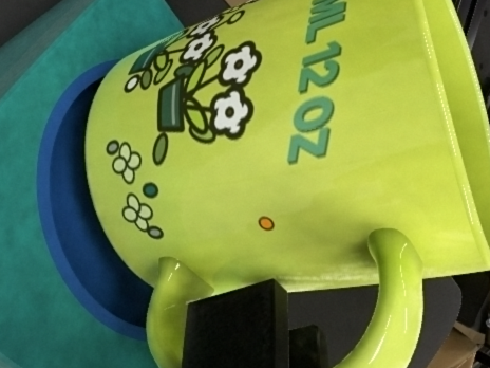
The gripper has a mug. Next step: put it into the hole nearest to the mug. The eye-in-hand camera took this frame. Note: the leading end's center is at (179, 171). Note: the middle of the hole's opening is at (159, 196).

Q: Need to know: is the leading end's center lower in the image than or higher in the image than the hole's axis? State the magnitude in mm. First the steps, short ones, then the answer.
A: Leading end at (179, 171), hole at (159, 196)
Gap along the axis ≈ 4.7 mm
Pushed straight in, it lands at (169, 173)
Its miss has a component of 20.1 px toward the top of the picture
Scale that way ≈ 2.98 px/mm
Offset = 20.1 / 2.98 = 6.7 mm
Answer: higher, 6.7 mm
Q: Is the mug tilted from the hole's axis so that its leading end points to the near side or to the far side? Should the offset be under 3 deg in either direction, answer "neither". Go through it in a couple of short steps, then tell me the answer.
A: If it were straight, the mug would be seen about 49° from end-on
It's seen about 51° from end-on
Its rear end leans 51 - 49 = 2° to the far side, so its leading end points to the near side
Answer: neither
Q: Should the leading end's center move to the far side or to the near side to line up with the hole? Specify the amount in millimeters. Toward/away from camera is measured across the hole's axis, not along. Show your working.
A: Leading end at (179, 171), hole at (159, 196)
Gap along the axis ≈ 4.7 mm
Pushed straight in, it lands at (169, 173)
Its miss has a component of 14.5 px to the far side
Scale that way ≈ 2.02 px/mm
Offset = 14.5 / 2.02 = 7.2 mm
Answer: near side, 7.2 mm
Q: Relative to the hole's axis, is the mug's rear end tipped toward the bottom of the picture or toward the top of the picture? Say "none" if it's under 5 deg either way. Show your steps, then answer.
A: Leading end at (179, 171)
50 mm back along its center line: (313, 137)
If it were straight, that would be at (310, 138)
The difference has a component of 0.4 px toward the top of the picture
At about 3.55 px/mm, that's 0.4 / 3.55 = 0.1 mm
Its rear end leans asin(0.1 / 50) = 0° that way
Answer: none
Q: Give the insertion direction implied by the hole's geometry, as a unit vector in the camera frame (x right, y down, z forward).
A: [-0.78, 0.22, 0.58]
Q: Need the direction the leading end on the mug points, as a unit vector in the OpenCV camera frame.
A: [-0.80, 0.23, 0.55]
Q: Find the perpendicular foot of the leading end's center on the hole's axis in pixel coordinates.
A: (170, 194)
